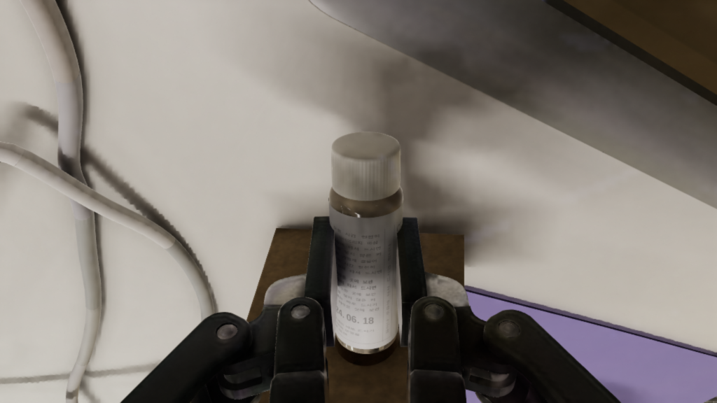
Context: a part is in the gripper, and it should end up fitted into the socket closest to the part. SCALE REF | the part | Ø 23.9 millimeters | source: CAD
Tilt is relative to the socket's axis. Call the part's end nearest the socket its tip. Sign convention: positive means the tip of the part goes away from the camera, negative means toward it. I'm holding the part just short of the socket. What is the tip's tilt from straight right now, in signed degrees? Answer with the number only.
-14.1

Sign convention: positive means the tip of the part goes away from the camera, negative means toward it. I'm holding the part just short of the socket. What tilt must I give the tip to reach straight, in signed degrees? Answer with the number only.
14.1

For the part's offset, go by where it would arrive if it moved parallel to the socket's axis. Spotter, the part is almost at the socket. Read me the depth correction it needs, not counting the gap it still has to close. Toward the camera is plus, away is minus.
-1.9 mm

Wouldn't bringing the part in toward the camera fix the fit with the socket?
No

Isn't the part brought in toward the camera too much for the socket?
Yes

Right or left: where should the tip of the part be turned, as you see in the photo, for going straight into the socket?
right
